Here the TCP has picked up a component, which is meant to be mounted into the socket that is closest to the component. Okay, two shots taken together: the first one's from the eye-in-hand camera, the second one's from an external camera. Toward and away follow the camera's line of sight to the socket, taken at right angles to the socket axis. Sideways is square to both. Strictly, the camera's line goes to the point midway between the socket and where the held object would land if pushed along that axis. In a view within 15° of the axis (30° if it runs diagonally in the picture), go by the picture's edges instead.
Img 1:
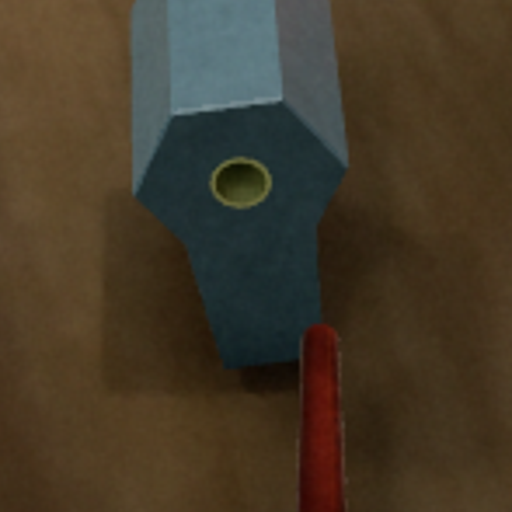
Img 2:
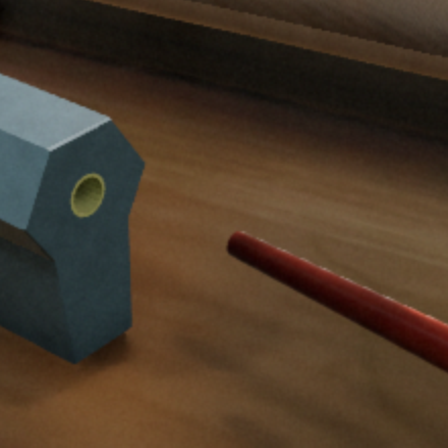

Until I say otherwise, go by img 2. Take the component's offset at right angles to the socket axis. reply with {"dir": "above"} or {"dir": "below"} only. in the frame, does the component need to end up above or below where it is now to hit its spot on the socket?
{"dir": "below"}
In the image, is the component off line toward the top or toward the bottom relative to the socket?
Toward the top
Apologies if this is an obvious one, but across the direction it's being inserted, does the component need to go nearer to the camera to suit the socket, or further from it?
nearer
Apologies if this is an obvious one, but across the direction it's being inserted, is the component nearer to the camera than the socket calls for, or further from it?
further
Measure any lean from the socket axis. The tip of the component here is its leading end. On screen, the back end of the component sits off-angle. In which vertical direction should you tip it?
Up
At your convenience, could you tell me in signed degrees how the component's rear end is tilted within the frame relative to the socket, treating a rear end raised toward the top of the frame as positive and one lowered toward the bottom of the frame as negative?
-3°
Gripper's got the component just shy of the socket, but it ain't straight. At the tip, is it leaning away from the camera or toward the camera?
Away
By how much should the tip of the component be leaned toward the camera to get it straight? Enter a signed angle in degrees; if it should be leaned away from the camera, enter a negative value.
3°
